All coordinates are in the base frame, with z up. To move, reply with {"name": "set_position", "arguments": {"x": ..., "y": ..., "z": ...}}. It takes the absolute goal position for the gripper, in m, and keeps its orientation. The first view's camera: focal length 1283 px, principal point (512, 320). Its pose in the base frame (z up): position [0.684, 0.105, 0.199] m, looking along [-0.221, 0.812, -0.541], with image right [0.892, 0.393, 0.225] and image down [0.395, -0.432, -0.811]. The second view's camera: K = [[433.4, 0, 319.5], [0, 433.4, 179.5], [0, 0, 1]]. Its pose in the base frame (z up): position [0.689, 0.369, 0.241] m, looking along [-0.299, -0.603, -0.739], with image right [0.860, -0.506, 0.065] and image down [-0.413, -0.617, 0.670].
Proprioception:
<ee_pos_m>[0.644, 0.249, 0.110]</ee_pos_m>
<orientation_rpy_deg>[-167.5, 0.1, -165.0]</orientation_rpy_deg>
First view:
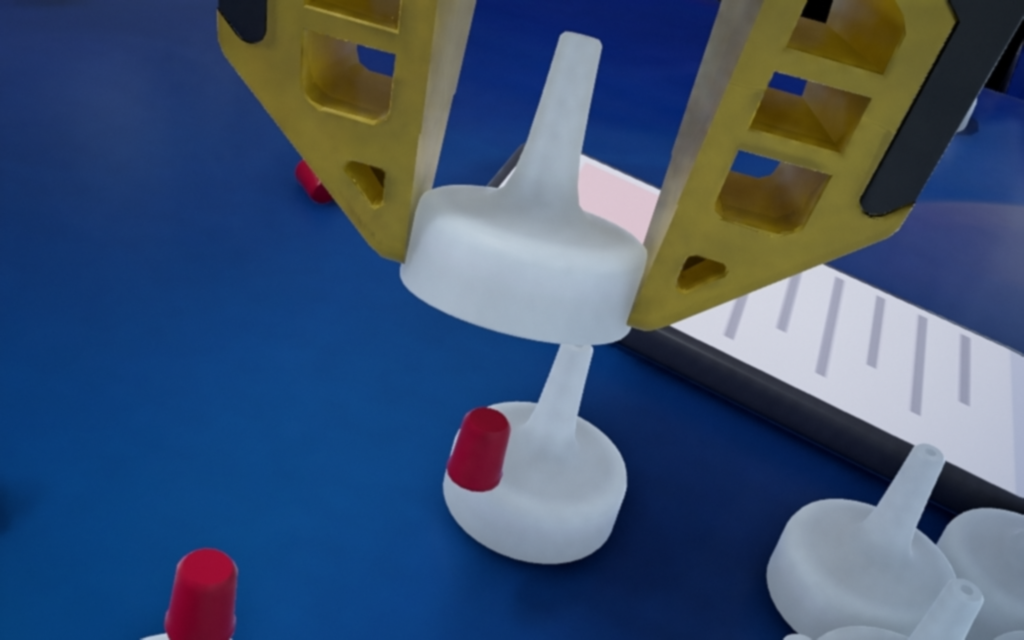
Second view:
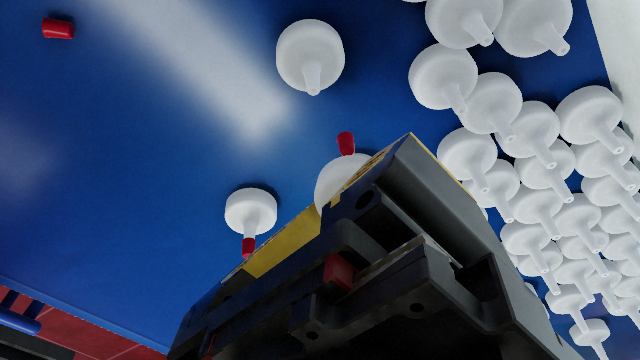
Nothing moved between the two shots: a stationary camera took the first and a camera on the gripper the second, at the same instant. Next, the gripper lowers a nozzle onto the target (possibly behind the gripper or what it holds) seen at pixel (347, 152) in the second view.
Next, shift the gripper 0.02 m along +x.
{"name": "set_position", "arguments": {"x": 0.664, "y": 0.249, "z": 0.110}}

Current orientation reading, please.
[-167.5, 0.1, -165.0]
